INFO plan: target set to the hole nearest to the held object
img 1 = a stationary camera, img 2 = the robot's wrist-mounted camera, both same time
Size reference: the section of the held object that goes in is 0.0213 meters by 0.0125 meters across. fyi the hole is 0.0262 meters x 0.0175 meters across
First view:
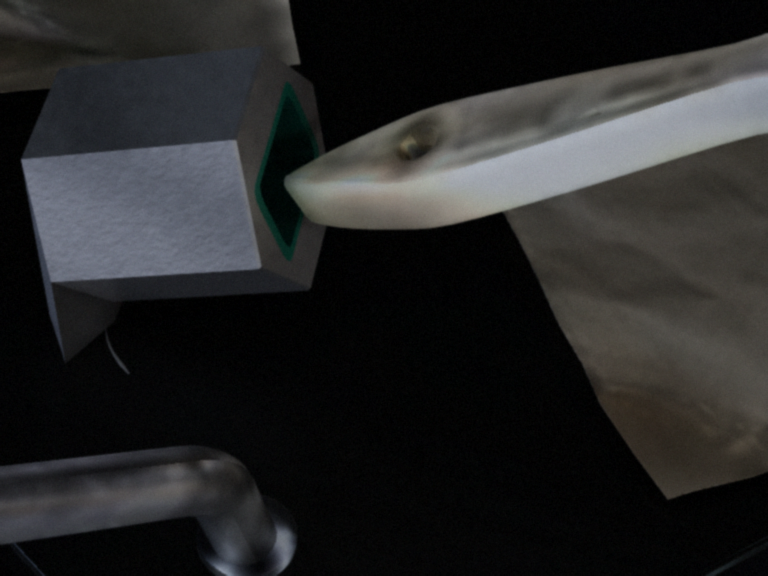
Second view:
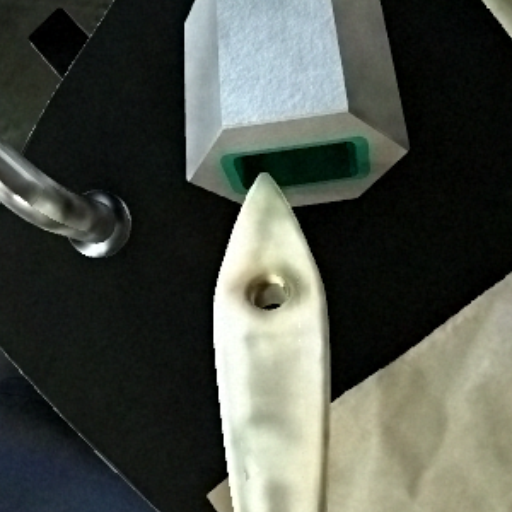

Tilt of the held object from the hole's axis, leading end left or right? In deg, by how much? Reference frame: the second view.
Right, 1 degree

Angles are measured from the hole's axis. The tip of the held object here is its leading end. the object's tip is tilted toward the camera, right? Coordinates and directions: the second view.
no

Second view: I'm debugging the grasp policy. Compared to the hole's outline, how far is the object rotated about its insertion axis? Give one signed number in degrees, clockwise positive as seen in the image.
3°

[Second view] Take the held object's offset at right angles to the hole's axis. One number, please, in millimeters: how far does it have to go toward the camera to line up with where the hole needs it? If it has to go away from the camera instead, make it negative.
+1.5 mm
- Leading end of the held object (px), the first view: (297, 200)
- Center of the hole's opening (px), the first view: (288, 171)
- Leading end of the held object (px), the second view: (266, 186)
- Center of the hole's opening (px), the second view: (297, 167)
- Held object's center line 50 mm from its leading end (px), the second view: (277, 405)
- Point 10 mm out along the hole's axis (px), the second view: (302, 209)
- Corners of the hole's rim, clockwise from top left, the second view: (230, 157), (355, 140), (359, 176), (245, 191)
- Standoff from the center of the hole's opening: 3.2 mm
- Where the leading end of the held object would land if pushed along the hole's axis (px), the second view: (265, 173)
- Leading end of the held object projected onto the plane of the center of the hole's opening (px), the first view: (282, 201)

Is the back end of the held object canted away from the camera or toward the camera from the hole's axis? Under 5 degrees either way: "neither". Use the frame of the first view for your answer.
Toward

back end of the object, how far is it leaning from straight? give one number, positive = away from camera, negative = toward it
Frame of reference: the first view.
-9°
